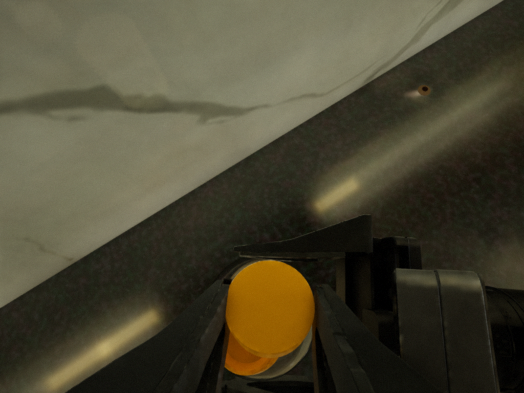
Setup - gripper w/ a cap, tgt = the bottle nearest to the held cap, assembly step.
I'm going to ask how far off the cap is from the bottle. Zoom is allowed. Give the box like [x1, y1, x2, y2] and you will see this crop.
[180, 193, 380, 393]
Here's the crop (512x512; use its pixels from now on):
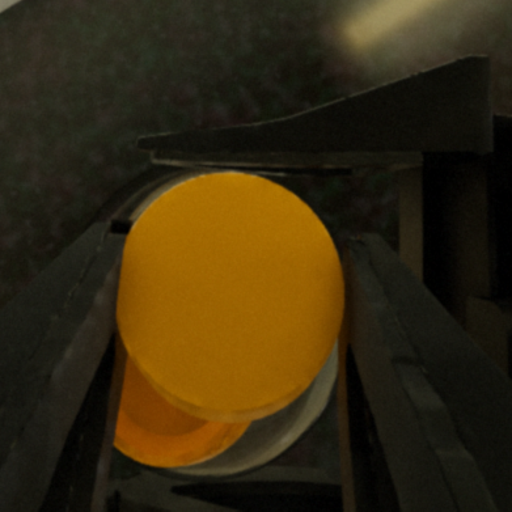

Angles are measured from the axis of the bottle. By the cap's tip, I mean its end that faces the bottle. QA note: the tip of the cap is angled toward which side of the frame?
Left

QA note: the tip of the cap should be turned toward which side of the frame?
Right

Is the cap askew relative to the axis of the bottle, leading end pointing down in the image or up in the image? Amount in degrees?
16° down

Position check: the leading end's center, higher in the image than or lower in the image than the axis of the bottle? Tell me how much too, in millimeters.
12.2 mm higher

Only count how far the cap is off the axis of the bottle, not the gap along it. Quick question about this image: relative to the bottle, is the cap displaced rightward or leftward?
It's displaced rightward.

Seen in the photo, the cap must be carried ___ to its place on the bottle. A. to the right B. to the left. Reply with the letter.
B

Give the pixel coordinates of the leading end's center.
[228, 301]

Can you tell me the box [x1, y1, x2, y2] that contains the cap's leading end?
[124, 197, 334, 423]

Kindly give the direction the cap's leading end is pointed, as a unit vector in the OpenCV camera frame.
[0.03, 0.54, 0.84]

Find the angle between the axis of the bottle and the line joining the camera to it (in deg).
13

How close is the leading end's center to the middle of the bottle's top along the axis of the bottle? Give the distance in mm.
Unclear when looking along the axis: about 7 to 21 mm. A look from the side would settle it.

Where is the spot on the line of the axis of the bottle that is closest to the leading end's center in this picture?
[152, 399]

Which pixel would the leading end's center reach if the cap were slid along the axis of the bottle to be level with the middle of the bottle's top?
[232, 291]
